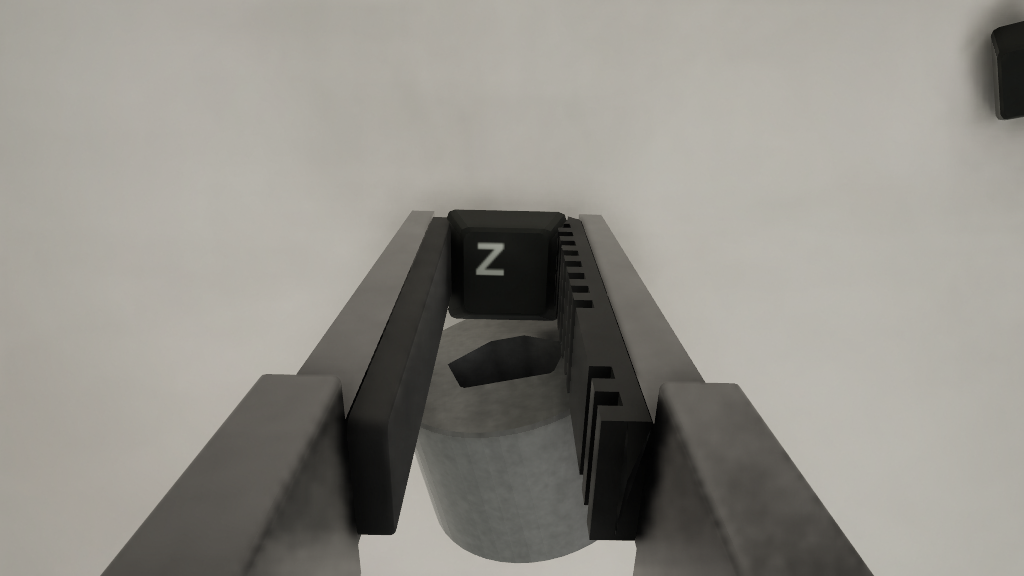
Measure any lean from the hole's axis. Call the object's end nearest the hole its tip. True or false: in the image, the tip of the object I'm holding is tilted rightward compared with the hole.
False
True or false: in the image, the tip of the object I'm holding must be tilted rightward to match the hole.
True
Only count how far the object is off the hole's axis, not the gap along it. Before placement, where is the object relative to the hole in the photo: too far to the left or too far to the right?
It's too far to the right.
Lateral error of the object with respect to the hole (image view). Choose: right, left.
Right
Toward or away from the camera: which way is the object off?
Away from the camera
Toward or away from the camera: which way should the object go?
Toward the camera
